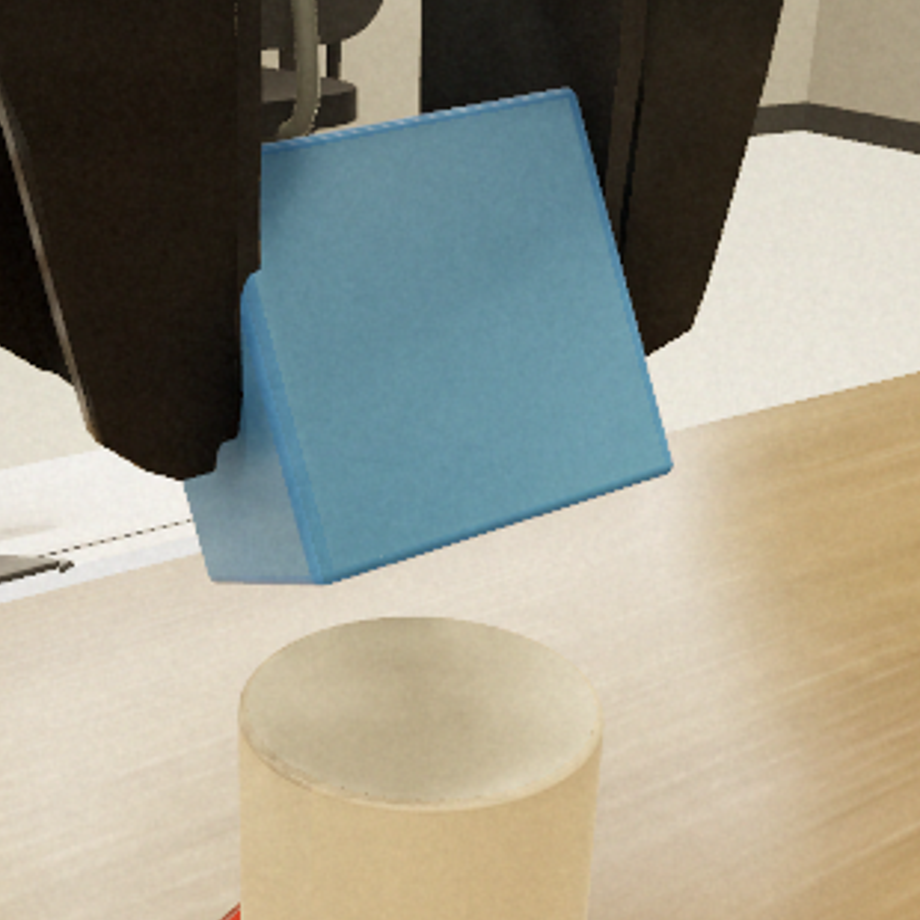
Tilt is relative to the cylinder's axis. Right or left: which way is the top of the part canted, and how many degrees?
Left, 17 degrees

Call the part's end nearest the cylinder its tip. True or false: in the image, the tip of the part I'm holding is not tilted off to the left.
True

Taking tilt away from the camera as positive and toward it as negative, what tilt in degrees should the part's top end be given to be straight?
-19°
